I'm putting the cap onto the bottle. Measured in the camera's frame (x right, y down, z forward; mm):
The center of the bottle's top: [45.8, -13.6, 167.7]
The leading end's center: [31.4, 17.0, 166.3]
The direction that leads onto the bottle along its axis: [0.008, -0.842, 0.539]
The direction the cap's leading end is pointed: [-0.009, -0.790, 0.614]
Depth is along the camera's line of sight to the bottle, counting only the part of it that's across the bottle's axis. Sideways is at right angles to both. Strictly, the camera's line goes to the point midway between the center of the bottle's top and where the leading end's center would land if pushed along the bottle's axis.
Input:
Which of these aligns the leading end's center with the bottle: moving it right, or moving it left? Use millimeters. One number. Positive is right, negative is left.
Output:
17.7
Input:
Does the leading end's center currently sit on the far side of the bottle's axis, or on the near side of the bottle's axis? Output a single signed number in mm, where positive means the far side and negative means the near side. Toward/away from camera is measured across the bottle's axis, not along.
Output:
11.0
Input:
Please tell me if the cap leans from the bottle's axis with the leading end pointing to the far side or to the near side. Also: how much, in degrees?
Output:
far side, 5°
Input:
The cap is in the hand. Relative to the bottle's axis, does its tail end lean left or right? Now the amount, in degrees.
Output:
right, 2°
